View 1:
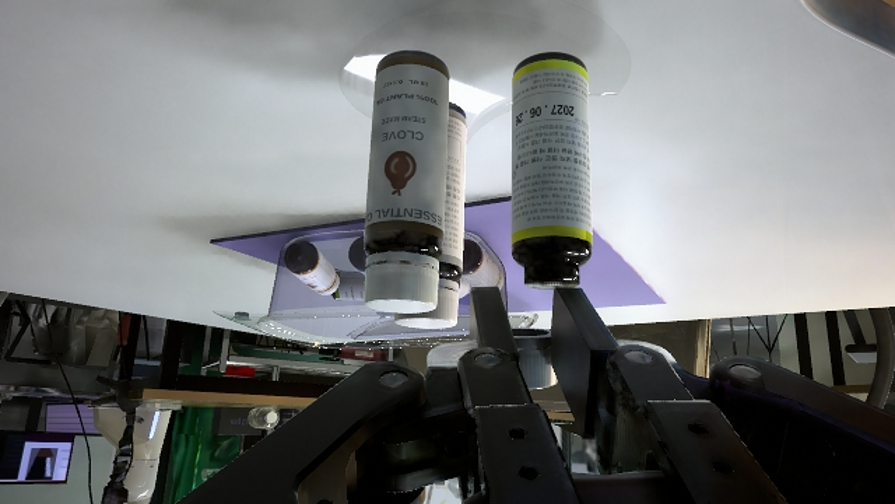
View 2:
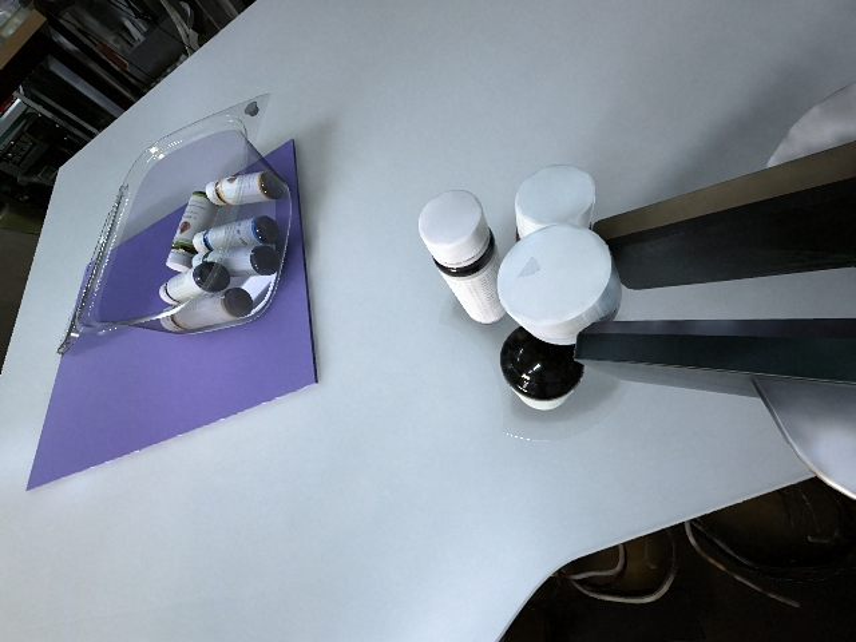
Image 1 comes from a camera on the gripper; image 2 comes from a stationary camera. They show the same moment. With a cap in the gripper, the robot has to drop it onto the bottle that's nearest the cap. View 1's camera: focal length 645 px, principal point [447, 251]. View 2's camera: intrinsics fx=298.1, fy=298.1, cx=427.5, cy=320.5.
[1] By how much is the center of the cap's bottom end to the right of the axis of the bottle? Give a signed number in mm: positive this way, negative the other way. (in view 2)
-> 4.7
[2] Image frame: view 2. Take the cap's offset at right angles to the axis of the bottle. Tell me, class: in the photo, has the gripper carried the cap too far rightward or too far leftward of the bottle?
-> It has carried it too far rightward.
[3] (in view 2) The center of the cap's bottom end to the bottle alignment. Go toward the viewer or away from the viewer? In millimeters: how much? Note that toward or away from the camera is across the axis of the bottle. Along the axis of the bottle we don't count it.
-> 9.6 mm toward
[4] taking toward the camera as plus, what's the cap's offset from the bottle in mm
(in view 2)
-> -9.6 mm
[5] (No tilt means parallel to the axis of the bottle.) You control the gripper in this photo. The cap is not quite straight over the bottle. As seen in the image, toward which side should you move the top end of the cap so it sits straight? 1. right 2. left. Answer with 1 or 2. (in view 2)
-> 1
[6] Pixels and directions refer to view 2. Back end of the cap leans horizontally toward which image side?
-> Left
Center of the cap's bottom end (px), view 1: [519, 332]
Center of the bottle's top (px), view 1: [551, 284]
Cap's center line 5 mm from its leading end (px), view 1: [519, 350]
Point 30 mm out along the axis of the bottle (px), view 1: [552, 389]
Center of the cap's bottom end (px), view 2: [565, 298]
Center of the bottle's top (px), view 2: [539, 352]
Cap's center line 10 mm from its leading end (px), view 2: [553, 280]
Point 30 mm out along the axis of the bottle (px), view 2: [537, 315]
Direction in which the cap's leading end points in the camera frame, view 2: [0.59, 0.30, 0.75]
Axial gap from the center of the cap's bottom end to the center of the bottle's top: 14.9 mm
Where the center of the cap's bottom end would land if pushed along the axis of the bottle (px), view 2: [561, 319]
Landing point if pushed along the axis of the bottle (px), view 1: [519, 279]
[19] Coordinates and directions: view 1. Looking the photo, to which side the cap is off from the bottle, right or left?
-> Left
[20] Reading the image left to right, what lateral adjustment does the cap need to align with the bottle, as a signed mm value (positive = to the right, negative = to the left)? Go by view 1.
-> +9.1 mm
